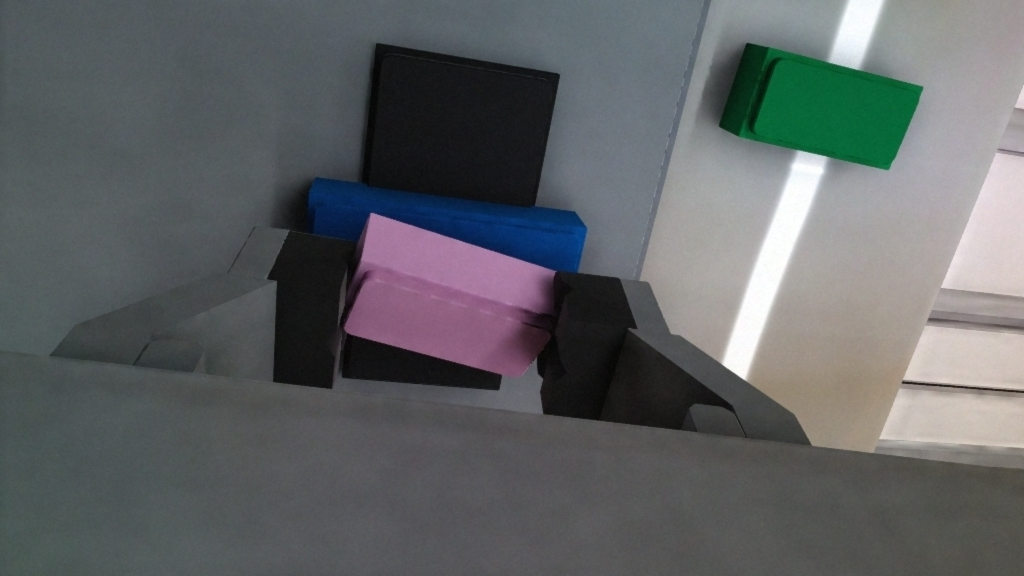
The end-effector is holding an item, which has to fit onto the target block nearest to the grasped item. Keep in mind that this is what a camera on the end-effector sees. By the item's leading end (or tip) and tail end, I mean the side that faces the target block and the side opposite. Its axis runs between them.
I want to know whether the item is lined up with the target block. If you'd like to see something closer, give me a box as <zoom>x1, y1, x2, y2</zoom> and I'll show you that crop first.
<zoom>200, 10, 640, 450</zoom>
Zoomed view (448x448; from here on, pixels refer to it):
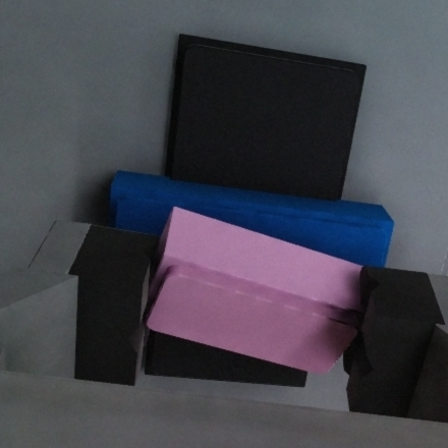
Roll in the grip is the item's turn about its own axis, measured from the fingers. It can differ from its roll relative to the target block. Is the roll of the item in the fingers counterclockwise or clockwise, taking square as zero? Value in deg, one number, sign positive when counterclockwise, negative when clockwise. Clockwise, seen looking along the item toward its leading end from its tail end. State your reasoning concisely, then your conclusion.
Across its leading end, its midline runs from (158, 241) to (349, 298)
Square in the fingers, that would run from (155, 256) to (356, 284)
So it's rolled about 13° clockwise
So: -13
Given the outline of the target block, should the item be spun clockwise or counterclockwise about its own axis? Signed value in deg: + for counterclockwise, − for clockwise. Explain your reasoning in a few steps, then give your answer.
Across its leading end, its midline runs from (158, 241) to (349, 298)
Matched to the target block, that would run from (155, 255) to (356, 285)
So it's rolled about 12° clockwise
So: 12
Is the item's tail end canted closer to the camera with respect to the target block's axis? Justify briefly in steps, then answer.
If it were straight, the item would be seen about 23° from end-on
It's seen about 48° from end-on
Its tail end leans 48 - 23 = 25° farther from the camera, so its leading end points closer to the camera
So: no
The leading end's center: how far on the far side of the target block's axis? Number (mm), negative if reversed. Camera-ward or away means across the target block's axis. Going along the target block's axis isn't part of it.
-0.3
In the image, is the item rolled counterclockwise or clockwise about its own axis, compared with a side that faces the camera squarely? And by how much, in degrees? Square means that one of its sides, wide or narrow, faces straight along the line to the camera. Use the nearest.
clockwise, 17°
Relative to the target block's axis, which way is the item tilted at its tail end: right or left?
left
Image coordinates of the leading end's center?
(257, 271)
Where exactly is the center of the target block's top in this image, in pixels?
(252, 252)
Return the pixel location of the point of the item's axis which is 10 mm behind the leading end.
(253, 320)
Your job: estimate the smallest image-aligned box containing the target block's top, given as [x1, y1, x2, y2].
[109, 195, 390, 303]
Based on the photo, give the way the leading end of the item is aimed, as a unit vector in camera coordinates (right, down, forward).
[0.01, -0.75, 0.67]
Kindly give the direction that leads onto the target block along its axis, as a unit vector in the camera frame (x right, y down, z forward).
[-0.14, -0.39, 0.91]
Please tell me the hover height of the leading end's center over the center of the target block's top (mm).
9.2 mm
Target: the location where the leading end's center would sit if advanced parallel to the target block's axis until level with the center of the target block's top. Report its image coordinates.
(253, 250)
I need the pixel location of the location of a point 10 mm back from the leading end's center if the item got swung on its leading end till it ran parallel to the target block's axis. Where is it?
(262, 296)
